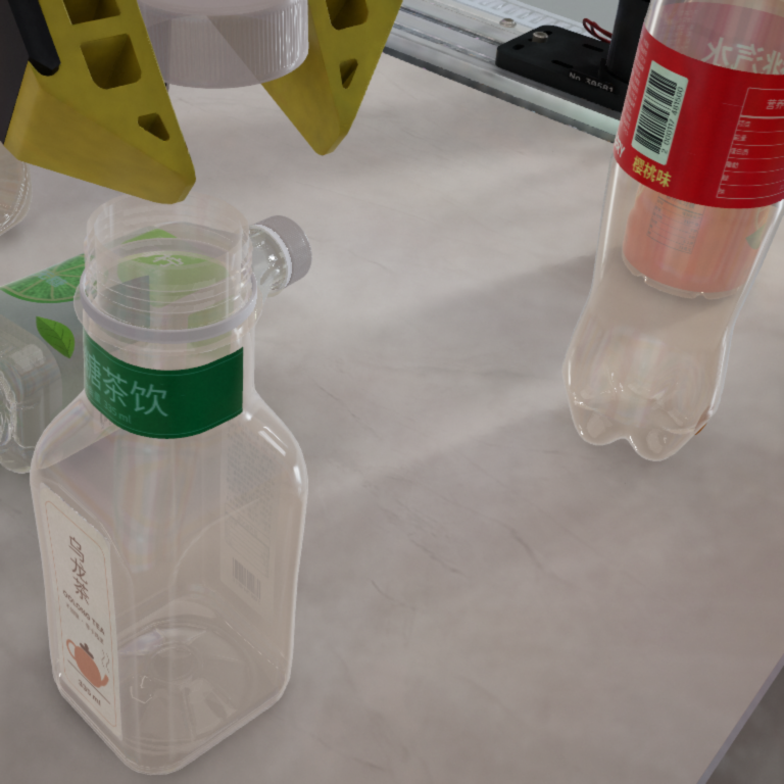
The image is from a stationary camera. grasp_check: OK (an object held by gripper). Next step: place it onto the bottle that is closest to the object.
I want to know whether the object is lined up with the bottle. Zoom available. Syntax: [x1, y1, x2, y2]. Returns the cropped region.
[0, 0, 420, 420]
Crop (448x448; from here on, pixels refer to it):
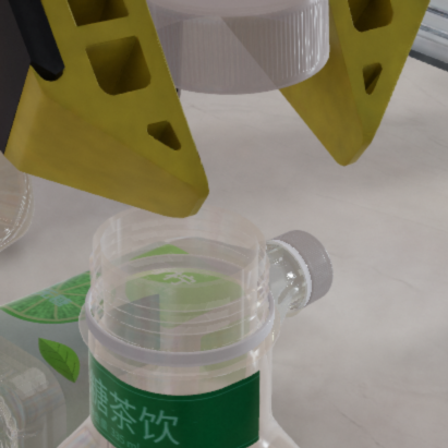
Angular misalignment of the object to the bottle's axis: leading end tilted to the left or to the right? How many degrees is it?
Right, 4 deg
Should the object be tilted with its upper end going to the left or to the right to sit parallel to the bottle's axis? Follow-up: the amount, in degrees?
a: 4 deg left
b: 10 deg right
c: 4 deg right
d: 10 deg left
c
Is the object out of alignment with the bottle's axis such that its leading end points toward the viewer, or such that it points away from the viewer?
Away
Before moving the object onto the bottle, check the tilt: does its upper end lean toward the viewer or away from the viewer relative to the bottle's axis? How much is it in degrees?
Toward, 2 deg
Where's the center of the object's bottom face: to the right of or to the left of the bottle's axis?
Right
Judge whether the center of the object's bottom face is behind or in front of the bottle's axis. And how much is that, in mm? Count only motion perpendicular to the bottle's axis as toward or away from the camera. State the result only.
Behind, 18.2 mm
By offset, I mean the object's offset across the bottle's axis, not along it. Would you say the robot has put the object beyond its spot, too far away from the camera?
Yes
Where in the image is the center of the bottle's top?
(180, 242)
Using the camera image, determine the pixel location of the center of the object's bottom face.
(230, 51)
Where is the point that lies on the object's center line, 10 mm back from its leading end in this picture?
(228, 3)
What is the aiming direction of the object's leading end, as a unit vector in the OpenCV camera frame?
[-0.05, 0.77, 0.63]
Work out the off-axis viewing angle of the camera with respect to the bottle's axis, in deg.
60 deg
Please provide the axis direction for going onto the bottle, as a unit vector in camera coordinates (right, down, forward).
[-0.10, 0.79, 0.60]
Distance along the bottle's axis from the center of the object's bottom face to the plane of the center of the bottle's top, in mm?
34.4 mm
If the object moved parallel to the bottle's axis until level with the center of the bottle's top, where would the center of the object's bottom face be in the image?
(228, 202)
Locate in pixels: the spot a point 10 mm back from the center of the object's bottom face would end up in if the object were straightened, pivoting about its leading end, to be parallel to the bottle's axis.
(231, 3)
